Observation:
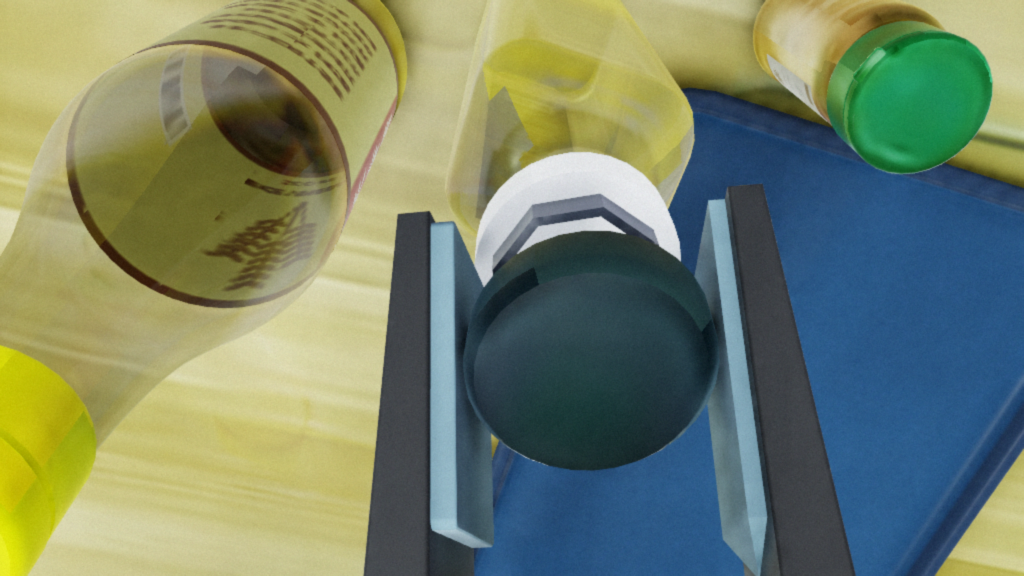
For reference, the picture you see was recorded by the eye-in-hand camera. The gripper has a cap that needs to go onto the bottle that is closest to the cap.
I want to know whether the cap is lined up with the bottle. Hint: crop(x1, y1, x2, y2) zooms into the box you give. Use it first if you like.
crop(400, 160, 770, 530)
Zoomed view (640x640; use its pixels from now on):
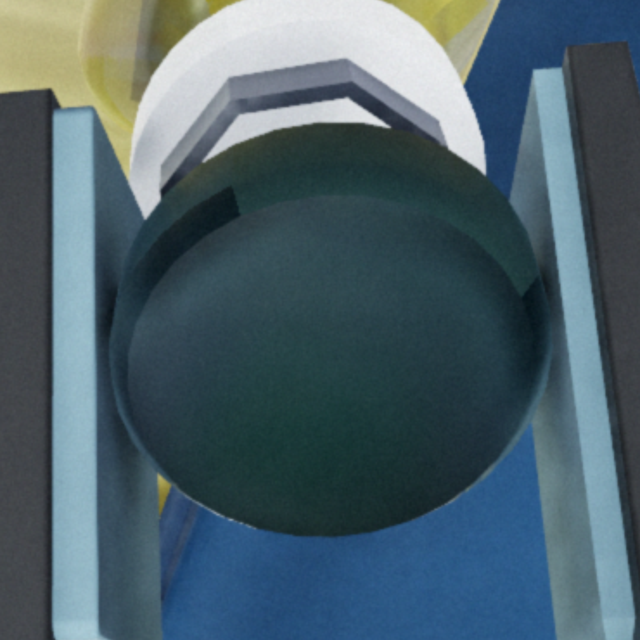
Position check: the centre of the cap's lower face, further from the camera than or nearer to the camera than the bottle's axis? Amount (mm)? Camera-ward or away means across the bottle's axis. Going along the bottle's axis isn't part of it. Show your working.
Leading end at (326, 312), bottle at (311, 222)
Gap along the axis ≈ 19.0 mm
Pushed straight on, it lands at (310, 202)
Its miss has a component of 19.7 px nearer to the camera
Scale that way ≈ 10.21 px/mm
Offset = 19.7 / 10.21 = 1.9 mm
Answer: Nearer, 1.9 mm
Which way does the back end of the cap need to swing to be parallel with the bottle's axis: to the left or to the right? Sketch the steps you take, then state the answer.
Leading end at (326, 312)
10 mm back along its center line: (328, 384)
If it were straight, that would be at (336, 384)
The difference has a component of 8.5 px to the left
At about 14.32 px/mm, that's 8.5 / 14.32 = 0.6 mm
Its back end leans asin(0.6 / 10) = 3° that way, so its leading end points to the right
Answer: Right
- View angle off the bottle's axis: 27°
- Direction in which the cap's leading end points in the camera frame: [0.07, -0.45, 0.89]
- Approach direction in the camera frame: [0.01, -0.45, 0.89]
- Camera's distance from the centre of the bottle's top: 13.3 cm
